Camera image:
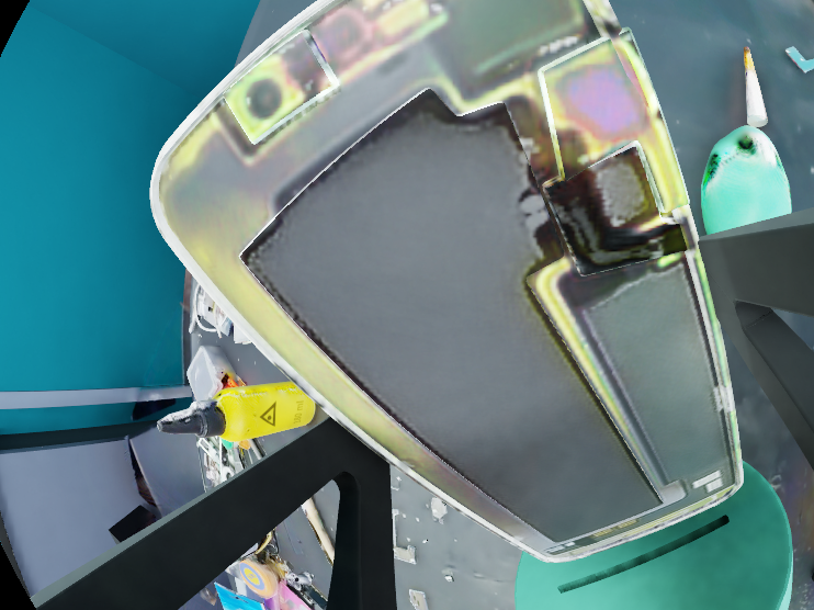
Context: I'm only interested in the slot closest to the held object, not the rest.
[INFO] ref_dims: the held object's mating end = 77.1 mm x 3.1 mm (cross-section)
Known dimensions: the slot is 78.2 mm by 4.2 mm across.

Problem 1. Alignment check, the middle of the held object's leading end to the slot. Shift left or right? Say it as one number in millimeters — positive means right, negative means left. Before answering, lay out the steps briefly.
Leading end at [645, 532], slot at [642, 559]
Gap along the axis ≈ 24.8 mm
Pushed straight in, it lands at [663, 555]
Its miss has a component of 21.4 px right
Scale that way ≈ 2.42 px/mm
Offset = 21.4 / 2.42 = 8.8 mm
Answer: -8.8

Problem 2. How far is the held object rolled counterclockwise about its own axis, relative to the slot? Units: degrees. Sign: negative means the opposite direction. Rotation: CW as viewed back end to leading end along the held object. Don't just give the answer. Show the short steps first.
Across its leading end, its midline runs from [568, 559] to [723, 499]
Matched to the slot, that would run from [568, 562] to [722, 496]
So it's rolled about 2° clockwise
Answer: -2

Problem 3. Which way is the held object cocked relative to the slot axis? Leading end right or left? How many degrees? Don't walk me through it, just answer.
left, 3°

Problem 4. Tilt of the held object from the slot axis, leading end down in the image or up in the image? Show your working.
Leading end at [645, 532]
50 mm back along its center line: [605, 480]
If it were straight, that would be at [591, 461]
The difference has a component of 21.8 px down in the image
At about 2.81 px/mm, that's 21.8 / 2.81 = 7.8 mm
Its back end leans asin(7.8 / 50) = 9° that way, so its leading end points up in the image
Answer: up

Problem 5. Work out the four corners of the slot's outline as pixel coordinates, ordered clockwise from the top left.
[557, 586], [726, 514], [730, 522], [558, 594]

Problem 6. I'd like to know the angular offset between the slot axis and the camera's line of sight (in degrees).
28°
